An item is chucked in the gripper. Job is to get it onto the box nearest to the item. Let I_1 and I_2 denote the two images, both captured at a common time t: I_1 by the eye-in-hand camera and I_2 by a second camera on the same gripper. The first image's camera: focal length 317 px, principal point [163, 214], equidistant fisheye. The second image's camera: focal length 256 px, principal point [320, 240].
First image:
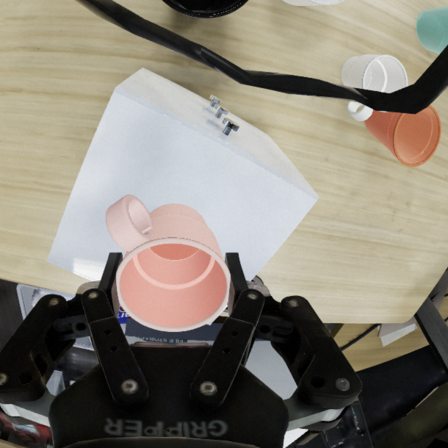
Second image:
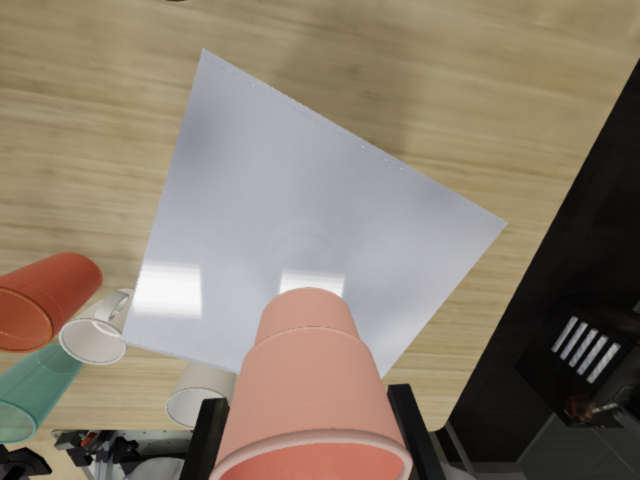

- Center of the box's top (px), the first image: [173, 233]
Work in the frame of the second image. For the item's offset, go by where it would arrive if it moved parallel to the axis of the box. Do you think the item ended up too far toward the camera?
No
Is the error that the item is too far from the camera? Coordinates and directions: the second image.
Yes
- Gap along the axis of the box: 16.0 mm
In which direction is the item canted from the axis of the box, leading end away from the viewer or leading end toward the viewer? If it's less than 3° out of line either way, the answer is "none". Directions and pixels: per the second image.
Toward
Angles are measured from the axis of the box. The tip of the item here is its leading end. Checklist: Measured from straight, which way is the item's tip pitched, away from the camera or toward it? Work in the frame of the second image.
The tip is pitched 7° toward the camera.
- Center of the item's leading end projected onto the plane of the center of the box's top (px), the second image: [305, 300]
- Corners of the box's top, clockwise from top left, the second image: [202, 46], [509, 222], [360, 406], [118, 342]
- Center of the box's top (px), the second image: [306, 284]
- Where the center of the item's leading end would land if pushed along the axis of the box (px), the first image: [175, 221]
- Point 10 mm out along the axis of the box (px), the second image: [307, 295]
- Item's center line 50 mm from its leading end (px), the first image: [173, 273]
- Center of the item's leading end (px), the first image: [174, 233]
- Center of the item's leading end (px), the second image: [306, 319]
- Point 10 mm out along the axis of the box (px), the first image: [173, 240]
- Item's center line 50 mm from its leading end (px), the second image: [311, 426]
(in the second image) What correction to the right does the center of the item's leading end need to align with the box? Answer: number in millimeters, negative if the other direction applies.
1.1
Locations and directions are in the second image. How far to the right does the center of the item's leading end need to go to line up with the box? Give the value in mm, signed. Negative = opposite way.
1.1
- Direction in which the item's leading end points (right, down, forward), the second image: [-0.08, -0.51, 0.86]
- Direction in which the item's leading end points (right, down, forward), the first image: [0.05, -0.41, 0.91]
